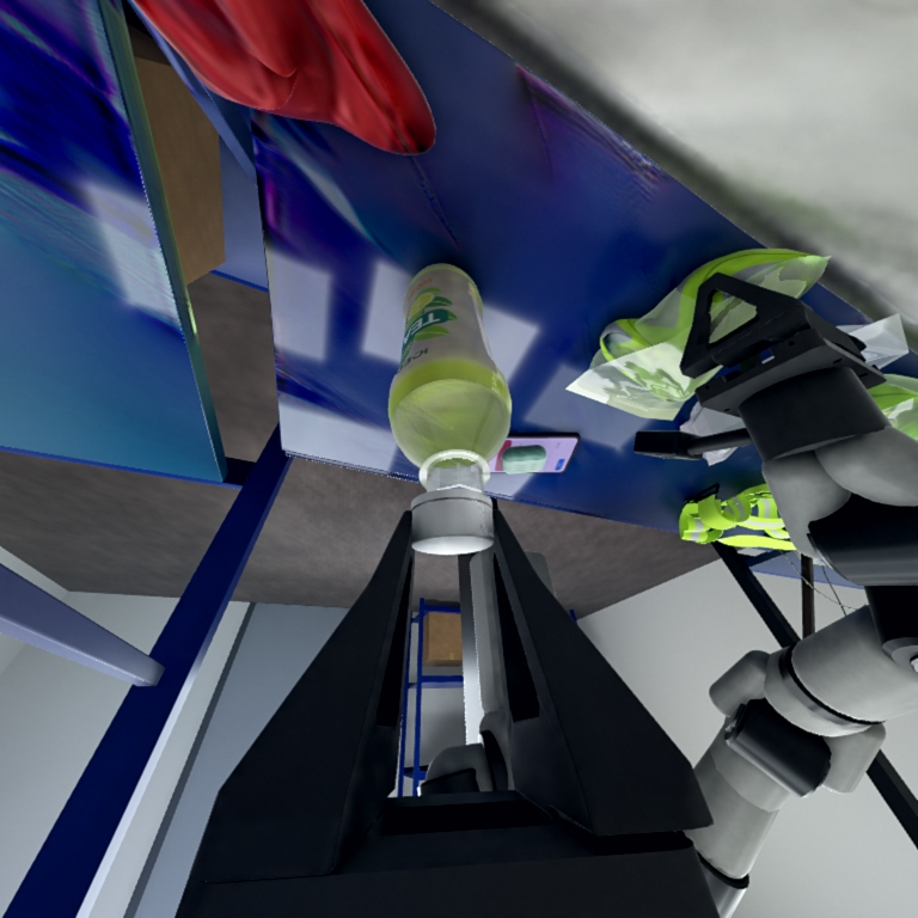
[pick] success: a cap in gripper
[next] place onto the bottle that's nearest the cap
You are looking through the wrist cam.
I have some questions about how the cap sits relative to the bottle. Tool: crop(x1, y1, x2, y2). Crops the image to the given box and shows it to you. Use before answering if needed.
crop(380, 470, 530, 620)
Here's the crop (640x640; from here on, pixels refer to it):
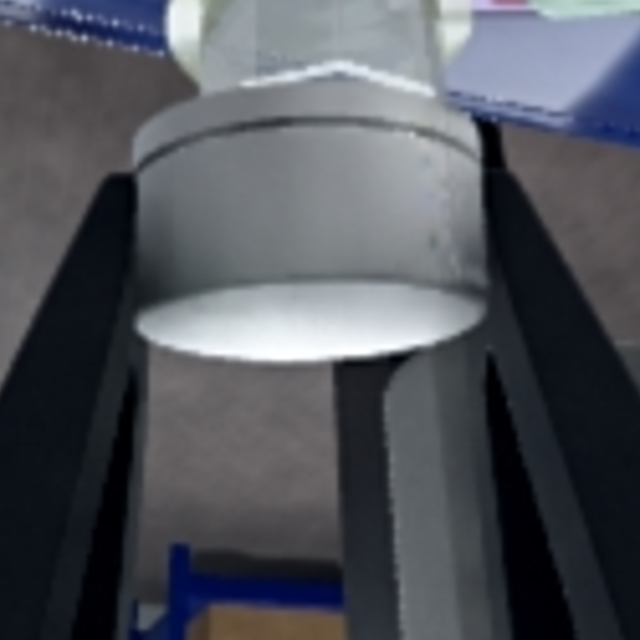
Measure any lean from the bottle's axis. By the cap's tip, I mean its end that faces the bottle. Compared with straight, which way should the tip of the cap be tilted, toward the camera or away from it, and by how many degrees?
Away from the camera, 13.7°
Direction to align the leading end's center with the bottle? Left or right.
right
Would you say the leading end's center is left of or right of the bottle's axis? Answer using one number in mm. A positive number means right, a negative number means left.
-1.9
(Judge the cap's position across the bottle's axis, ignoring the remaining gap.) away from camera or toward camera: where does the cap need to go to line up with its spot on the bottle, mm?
away from camera, 6.9 mm
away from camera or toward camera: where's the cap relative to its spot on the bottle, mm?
toward camera, 6.9 mm
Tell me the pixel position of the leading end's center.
(306, 147)
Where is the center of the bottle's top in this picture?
(326, 138)
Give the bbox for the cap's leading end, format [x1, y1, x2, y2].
[134, 80, 476, 200]
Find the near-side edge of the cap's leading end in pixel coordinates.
(301, 80)
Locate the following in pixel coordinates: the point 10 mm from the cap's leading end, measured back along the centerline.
(310, 256)
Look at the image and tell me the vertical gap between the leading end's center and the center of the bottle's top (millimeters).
5.6
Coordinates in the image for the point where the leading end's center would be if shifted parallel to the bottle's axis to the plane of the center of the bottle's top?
(304, 97)
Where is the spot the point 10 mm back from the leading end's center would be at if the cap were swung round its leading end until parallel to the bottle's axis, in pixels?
(310, 245)
